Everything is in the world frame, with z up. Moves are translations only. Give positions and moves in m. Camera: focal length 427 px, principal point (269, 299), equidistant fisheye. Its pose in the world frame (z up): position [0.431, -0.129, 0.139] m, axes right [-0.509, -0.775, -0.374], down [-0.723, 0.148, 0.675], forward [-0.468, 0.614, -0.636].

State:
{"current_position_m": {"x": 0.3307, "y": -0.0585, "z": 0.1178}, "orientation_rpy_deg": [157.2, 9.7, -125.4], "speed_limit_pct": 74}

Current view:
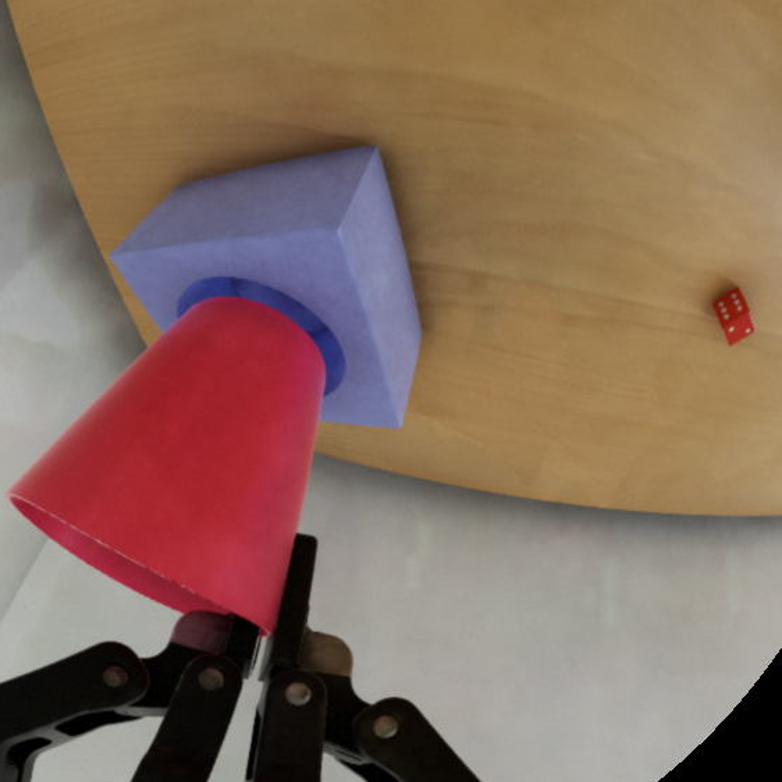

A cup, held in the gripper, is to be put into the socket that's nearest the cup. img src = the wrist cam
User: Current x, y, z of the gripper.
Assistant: {"x": 0.3307, "y": -0.0585, "z": 0.1178}

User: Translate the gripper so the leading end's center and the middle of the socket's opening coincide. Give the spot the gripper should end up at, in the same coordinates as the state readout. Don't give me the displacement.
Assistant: {"x": 0.3303, "y": -0.0583, "z": 0.1115}
